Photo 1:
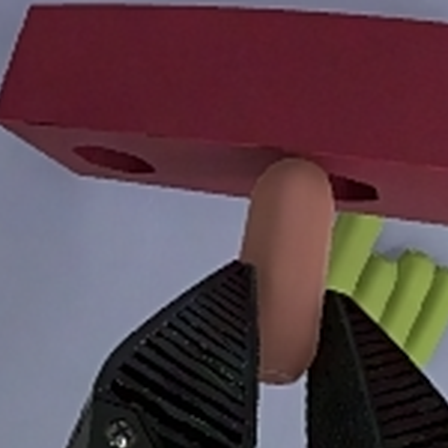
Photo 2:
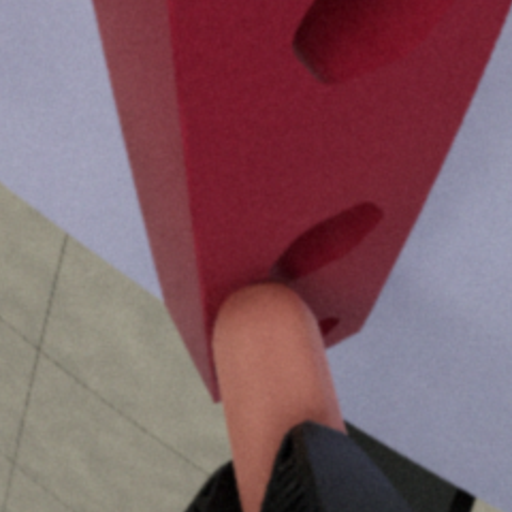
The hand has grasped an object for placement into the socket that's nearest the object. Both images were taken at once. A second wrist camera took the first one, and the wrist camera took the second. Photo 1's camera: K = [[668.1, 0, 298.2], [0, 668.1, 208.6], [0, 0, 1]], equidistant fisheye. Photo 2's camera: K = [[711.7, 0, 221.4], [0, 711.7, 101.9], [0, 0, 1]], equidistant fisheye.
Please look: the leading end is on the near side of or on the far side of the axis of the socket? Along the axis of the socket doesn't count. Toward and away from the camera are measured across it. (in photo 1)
Near side
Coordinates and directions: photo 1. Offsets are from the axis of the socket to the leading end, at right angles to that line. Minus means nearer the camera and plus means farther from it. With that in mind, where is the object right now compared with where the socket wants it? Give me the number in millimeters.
-14.8 mm
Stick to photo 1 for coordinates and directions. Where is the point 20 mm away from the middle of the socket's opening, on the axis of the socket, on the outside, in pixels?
(318, 260)
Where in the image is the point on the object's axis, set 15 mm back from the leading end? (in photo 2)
(272, 366)
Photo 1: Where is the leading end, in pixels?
(298, 172)
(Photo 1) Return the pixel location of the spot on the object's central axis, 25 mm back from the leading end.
(283, 263)
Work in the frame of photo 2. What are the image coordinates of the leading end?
(257, 297)
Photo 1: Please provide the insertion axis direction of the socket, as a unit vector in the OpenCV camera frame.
[0.19, -0.96, 0.22]
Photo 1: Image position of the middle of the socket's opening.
(332, 188)
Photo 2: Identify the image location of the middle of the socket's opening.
(327, 243)
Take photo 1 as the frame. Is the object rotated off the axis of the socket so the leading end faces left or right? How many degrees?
2° left
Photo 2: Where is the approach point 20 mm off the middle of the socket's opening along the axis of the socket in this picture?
(380, 327)
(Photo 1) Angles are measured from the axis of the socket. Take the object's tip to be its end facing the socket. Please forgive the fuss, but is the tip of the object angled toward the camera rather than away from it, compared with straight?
No
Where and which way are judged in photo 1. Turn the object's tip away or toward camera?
toward
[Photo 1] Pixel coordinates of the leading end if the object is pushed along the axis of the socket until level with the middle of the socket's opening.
(299, 165)
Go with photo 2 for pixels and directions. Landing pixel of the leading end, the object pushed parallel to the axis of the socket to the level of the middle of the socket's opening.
(252, 290)
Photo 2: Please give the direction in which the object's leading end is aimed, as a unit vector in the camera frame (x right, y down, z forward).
[-0.17, -0.73, 0.66]
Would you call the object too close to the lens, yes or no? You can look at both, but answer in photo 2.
No
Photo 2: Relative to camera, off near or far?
Far
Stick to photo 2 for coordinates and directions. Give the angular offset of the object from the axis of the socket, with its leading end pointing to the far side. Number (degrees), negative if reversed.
10
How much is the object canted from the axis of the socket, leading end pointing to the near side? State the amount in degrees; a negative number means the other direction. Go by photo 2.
-10
